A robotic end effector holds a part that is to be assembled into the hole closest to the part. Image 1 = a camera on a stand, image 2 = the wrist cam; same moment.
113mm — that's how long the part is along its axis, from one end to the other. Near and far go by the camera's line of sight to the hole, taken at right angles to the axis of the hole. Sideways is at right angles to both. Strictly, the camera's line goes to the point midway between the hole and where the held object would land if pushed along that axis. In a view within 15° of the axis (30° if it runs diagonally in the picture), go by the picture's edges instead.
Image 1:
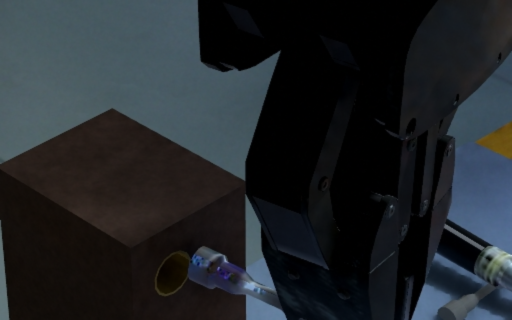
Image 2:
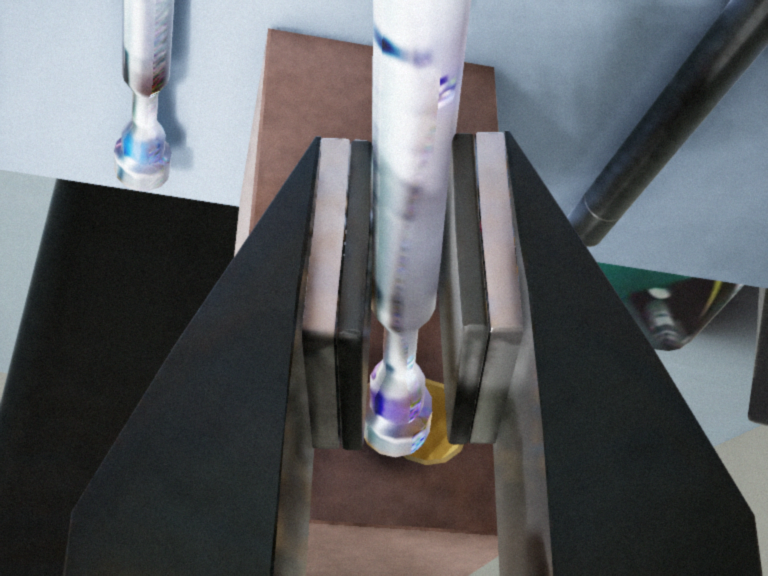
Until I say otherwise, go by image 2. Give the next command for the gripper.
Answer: Swing the part's back end 12 degrees right and 5 degrees toward the bottom of the picture, pivoting on its leading end. Shift the part 5.9 mm right and 2.7 mm toward the top of the picture. Then slide it straight in.
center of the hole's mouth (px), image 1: (173, 273)
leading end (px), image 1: (197, 263)
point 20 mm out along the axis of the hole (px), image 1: (222, 303)
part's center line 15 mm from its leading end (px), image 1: (242, 283)
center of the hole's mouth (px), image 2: (425, 420)
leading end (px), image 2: (395, 424)
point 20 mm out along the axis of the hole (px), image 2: (463, 370)
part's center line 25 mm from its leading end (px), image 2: (399, 340)
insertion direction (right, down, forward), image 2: [-0.23, 0.47, 0.85]
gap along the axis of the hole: 4.2 mm
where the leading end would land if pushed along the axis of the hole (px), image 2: (388, 433)
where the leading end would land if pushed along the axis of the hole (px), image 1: (187, 257)
